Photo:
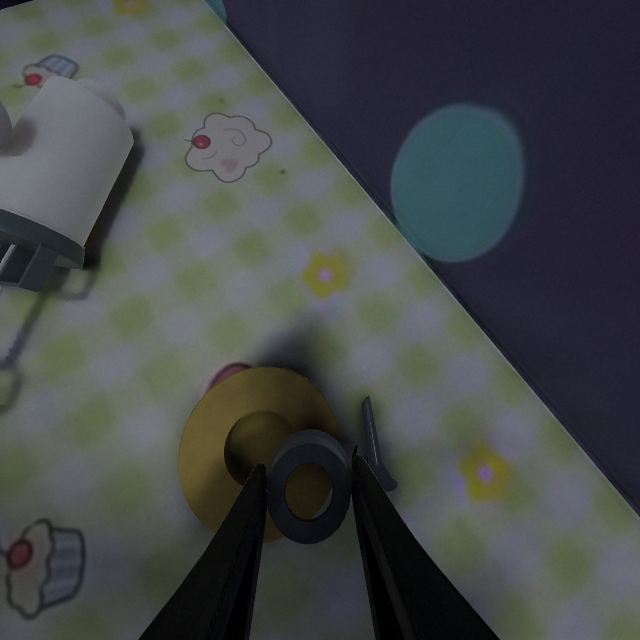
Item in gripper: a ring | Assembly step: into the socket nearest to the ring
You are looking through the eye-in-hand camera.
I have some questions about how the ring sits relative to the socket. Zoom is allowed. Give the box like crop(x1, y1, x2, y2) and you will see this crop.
crop(170, 320, 480, 630)
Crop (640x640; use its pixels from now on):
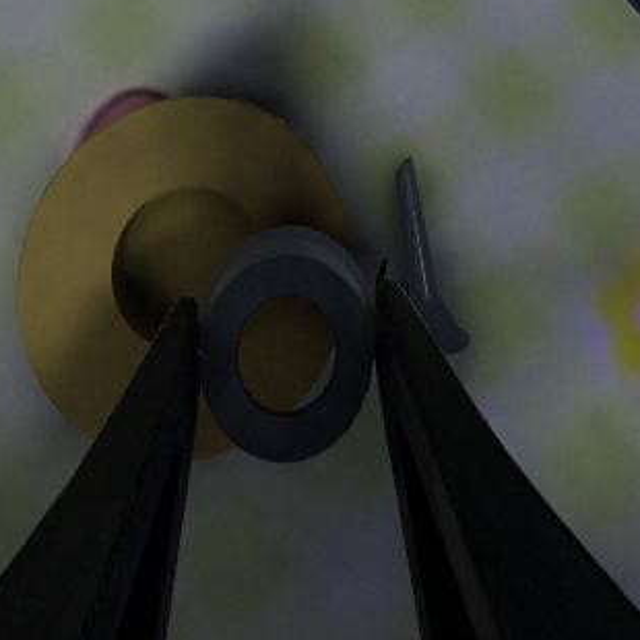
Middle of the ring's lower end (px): (287, 322)
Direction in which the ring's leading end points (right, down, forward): [-0.04, 0.32, 0.95]
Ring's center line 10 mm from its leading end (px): (287, 341)
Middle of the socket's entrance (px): (187, 264)
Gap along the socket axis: 0.021 m
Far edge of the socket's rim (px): (163, 347)
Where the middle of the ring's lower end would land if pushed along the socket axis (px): (287, 283)

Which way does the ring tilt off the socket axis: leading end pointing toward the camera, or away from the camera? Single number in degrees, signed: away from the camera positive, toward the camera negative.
5

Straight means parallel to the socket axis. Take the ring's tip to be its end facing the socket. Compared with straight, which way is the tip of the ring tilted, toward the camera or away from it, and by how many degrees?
Away from the camera, 5°
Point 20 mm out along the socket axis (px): (167, 298)
